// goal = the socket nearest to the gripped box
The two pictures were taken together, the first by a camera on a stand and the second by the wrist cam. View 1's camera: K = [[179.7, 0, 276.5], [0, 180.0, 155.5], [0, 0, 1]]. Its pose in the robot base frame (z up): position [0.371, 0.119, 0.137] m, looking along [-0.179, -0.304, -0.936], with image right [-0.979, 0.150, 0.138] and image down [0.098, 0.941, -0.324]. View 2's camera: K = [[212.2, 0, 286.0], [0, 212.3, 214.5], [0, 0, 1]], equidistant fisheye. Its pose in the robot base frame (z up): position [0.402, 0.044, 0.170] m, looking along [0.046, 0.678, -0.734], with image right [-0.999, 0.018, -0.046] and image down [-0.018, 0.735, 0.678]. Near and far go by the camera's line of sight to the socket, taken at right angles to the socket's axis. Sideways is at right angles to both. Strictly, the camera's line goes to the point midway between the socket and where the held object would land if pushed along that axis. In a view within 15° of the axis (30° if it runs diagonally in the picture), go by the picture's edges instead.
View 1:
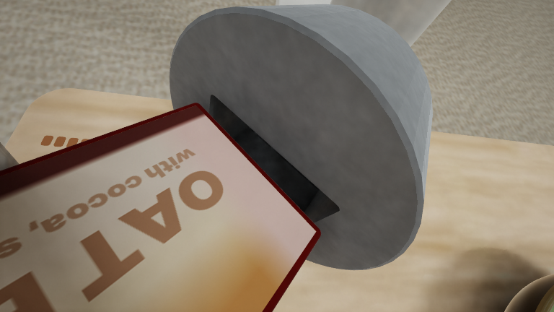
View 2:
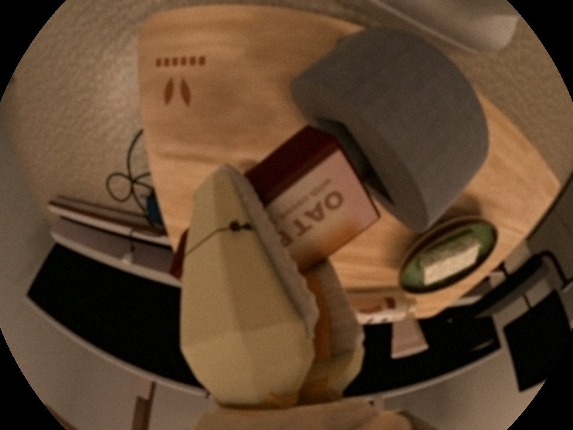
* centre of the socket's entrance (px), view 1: [256, 175]
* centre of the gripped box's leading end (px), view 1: [243, 185]
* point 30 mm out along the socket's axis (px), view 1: [200, 227]
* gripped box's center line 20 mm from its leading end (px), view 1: [201, 219]
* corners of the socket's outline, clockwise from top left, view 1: [210, 92], [342, 209], [288, 234], [205, 155]
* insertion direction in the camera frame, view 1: [0.58, -0.53, 0.62]
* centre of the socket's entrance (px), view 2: [355, 158]
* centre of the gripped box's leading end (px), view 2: [346, 168]
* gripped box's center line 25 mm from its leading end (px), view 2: [313, 193]
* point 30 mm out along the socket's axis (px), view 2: [318, 191]
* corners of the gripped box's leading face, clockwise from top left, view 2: [307, 123], [335, 134], [382, 217], [352, 188]
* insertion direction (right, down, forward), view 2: [0.73, -0.65, -0.20]
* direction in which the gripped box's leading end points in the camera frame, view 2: [0.78, -0.60, -0.18]
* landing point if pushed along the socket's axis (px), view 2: [356, 159]
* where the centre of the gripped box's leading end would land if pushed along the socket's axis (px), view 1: [256, 173]
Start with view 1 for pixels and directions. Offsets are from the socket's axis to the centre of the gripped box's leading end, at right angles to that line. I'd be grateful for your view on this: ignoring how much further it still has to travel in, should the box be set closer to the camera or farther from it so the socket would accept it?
farther
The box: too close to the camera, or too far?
Too close
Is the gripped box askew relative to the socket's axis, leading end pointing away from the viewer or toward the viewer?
toward
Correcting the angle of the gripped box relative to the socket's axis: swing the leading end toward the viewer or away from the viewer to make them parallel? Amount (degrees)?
2 deg away
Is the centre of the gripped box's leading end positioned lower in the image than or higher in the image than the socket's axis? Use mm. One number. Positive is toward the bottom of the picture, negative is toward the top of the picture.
-0.6
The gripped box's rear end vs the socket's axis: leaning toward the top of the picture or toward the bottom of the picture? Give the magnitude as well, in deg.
4 deg up
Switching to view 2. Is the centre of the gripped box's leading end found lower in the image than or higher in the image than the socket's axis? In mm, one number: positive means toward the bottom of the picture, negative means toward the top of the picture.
0.8
